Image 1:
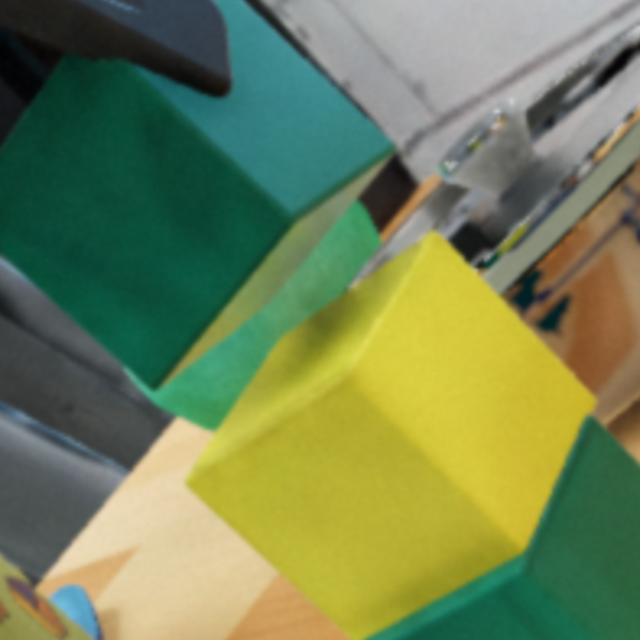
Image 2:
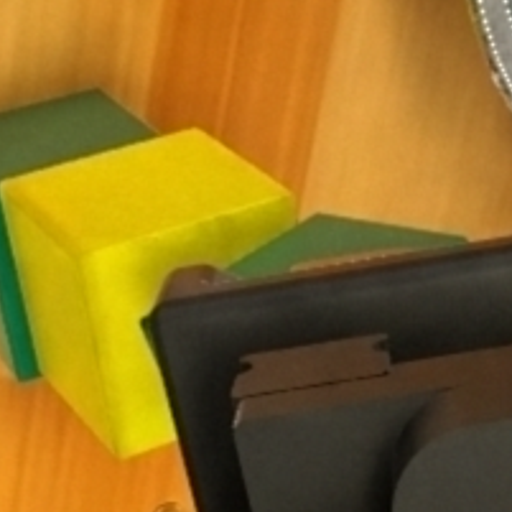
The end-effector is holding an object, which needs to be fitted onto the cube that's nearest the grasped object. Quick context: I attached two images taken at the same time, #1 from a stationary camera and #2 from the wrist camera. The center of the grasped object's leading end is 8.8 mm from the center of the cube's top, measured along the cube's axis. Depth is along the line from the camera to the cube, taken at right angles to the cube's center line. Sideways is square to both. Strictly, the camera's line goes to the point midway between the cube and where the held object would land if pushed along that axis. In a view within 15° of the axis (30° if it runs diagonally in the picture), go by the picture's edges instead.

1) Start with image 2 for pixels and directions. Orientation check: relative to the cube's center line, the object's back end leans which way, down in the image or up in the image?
Up

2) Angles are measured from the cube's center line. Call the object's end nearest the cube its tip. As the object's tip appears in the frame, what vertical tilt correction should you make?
Tip tilted up

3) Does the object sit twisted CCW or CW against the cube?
It sits twisted 8.5° CCW.

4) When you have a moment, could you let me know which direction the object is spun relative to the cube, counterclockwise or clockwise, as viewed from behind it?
Counterclockwise

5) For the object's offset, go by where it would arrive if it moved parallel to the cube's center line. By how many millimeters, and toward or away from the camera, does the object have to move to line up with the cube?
4.4 mm toward the camera.

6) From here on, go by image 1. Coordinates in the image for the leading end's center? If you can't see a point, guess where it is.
(279, 268)

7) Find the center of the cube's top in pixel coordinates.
(307, 352)

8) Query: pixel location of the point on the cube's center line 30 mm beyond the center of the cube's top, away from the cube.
(110, 162)

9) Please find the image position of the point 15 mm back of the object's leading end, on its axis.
(180, 176)

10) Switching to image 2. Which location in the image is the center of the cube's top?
(206, 329)

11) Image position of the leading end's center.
(268, 364)

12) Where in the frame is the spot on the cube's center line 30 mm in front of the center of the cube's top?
(316, 429)

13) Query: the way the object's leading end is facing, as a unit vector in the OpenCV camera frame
[-0.65, -0.21, 0.73]

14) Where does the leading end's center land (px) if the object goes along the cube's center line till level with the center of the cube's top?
(238, 336)

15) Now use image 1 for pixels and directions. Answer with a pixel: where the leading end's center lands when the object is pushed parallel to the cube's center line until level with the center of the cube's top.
(334, 322)
